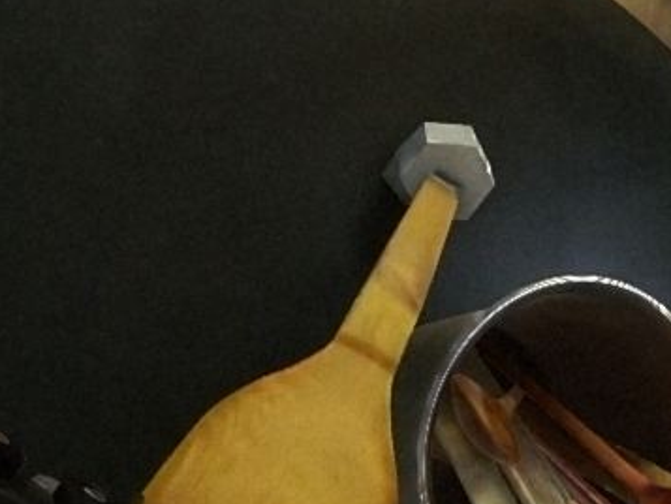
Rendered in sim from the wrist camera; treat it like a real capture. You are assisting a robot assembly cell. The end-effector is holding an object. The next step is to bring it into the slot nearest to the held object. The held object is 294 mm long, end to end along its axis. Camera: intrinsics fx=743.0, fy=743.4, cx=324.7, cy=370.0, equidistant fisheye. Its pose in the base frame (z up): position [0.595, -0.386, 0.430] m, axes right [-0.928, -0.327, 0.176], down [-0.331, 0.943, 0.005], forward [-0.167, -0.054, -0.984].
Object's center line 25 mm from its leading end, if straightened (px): [445, 210]
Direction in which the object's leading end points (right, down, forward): [0.30, -0.53, 0.79]
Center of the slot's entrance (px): [447, 182]
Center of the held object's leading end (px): [442, 189]

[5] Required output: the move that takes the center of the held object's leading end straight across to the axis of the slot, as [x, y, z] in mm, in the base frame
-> [-1.5, -2.9, 2.5]

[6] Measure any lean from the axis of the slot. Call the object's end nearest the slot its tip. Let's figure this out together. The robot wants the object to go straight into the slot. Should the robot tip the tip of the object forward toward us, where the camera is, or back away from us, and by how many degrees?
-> Forward toward us, 7 degrees.

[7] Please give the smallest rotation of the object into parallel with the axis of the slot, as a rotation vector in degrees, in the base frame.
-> [1, -10, 9]
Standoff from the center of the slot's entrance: 2.7 mm

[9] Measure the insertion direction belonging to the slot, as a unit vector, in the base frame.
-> [0.00, -0.65, -0.76]

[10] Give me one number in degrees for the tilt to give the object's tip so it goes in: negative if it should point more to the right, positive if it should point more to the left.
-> +11°
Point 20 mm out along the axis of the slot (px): [450, 198]
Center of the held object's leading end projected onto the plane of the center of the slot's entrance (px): [441, 187]
